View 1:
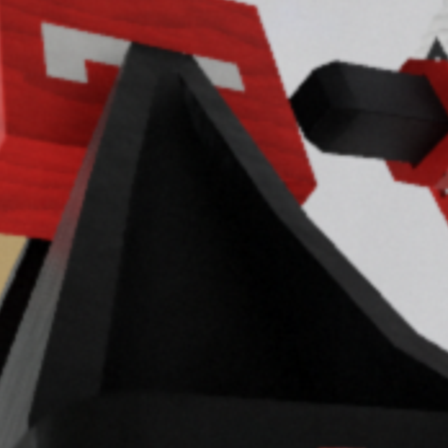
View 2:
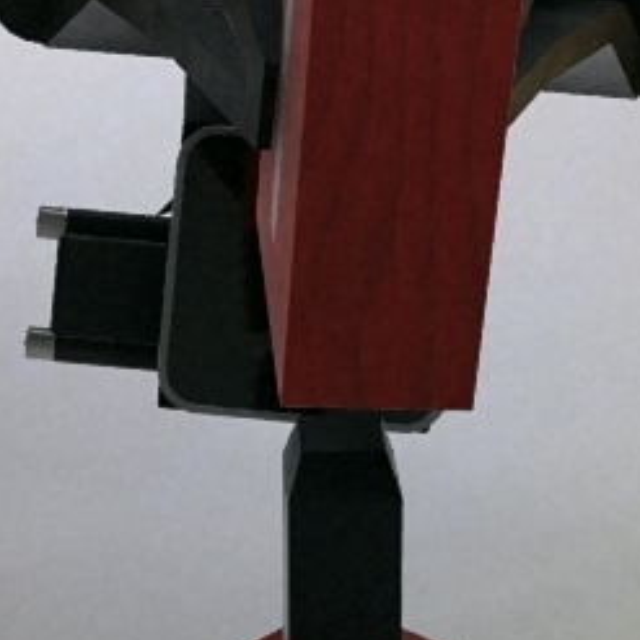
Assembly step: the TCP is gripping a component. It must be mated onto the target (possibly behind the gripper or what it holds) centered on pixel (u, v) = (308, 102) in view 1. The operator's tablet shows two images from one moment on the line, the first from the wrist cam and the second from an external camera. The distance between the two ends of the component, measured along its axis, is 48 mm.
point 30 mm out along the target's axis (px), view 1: [166, 81]
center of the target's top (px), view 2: [340, 433]
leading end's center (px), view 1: [258, 126]
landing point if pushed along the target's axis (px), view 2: [356, 411]
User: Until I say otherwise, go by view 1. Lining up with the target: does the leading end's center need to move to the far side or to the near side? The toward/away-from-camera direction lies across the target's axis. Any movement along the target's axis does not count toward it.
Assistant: far side
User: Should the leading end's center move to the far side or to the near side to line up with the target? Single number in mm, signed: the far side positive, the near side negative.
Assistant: 2.1
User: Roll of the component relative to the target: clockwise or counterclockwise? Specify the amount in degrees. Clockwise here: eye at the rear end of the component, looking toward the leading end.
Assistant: counterclockwise, 7°
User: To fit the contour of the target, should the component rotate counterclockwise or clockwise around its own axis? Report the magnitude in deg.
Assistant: clockwise, 7°
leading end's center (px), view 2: [357, 307]
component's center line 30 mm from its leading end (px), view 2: [381, 48]
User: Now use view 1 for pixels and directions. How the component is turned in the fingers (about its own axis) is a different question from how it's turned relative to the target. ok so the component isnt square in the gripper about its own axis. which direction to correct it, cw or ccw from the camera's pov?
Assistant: cw
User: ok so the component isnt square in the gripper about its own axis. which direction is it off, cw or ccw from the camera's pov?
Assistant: ccw
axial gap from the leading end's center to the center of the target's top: 12.1 mm
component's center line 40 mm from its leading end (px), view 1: [28, 83]
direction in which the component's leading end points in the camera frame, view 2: [-0.04, 0.90, 0.44]
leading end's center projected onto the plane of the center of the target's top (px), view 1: [312, 133]
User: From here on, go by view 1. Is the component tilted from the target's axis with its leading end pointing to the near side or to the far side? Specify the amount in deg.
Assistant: near side, 8°
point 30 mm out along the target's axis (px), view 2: [340, 164]
